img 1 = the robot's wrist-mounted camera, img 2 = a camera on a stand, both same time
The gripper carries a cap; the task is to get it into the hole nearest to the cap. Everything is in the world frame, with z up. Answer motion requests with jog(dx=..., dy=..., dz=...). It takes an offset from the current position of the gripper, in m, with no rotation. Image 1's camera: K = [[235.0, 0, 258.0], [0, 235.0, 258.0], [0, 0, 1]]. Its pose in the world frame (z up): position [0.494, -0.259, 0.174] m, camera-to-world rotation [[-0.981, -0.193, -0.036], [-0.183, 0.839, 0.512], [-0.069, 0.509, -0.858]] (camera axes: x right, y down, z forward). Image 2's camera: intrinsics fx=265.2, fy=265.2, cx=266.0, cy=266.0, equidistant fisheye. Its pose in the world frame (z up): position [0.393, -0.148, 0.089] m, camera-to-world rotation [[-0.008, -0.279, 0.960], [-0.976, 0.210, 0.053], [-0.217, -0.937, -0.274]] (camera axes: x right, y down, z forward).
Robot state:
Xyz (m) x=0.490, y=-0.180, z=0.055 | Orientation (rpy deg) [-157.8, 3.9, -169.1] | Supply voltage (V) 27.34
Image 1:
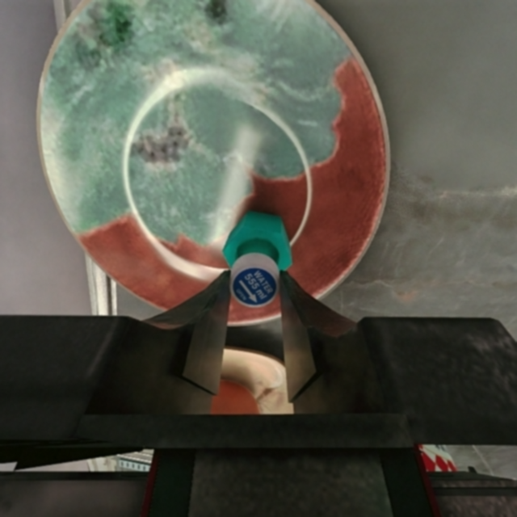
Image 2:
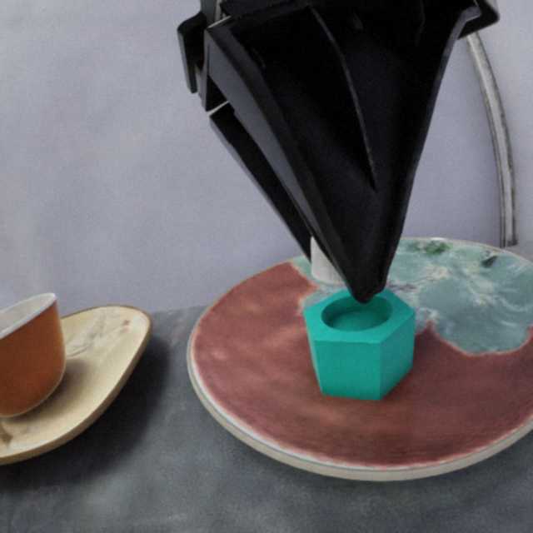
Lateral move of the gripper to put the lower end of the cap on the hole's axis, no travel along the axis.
jog(dx=0.000, dy=-0.002, dz=0.000)
